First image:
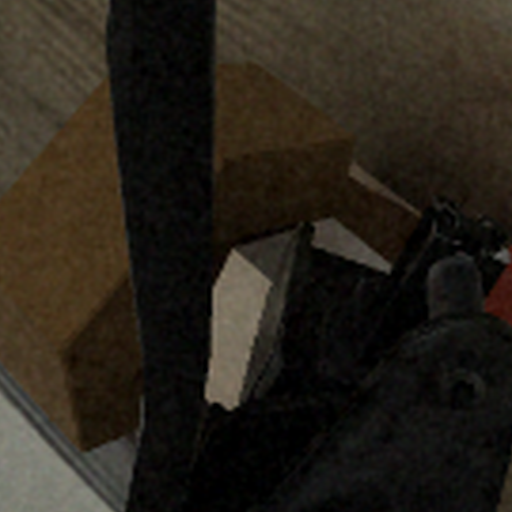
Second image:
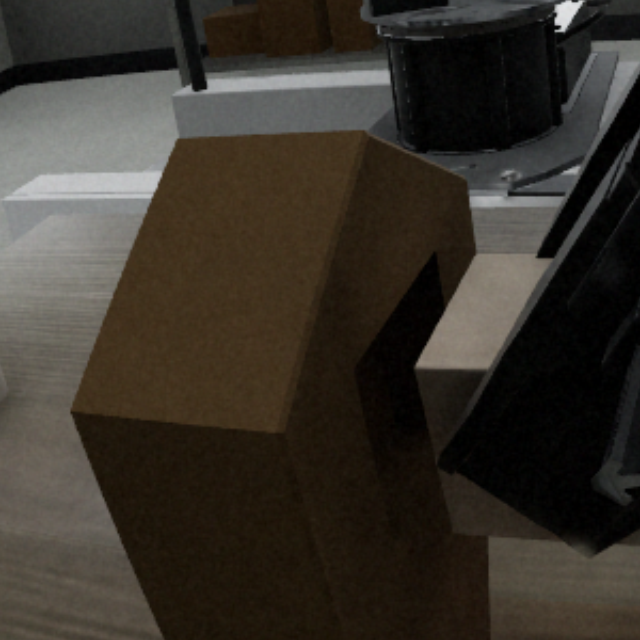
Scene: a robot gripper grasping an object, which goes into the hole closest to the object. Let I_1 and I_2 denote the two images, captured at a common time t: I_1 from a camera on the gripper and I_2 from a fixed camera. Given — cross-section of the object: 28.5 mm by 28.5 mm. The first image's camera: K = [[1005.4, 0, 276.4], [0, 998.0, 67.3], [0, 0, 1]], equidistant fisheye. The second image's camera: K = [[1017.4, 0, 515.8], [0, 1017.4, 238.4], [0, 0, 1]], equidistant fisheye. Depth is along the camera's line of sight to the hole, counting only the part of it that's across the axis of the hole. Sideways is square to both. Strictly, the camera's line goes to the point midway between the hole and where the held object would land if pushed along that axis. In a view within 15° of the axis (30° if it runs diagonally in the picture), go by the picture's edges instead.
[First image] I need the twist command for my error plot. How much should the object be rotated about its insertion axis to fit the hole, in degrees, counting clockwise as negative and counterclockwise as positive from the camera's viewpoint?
-3°
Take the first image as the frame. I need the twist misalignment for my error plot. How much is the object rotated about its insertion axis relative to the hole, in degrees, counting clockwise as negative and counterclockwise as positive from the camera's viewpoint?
3°
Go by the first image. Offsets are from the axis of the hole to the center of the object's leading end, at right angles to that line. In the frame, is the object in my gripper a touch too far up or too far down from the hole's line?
up
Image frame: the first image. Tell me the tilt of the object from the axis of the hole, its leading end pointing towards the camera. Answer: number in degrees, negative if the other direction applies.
-1
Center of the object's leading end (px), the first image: [254, 291]
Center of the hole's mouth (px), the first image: [219, 300]
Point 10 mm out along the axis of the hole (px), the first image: [257, 334]
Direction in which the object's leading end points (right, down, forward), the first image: [-0.69, -0.53, 0.49]
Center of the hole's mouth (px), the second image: [417, 405]
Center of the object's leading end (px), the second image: [463, 391]
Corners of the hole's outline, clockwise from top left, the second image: [435, 249], [464, 432], [399, 569], [353, 369]
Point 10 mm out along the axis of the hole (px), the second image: [487, 409]
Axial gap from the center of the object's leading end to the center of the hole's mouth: 5 mm
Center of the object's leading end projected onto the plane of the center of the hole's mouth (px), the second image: [431, 389]
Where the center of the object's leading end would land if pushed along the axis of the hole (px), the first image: [236, 275]
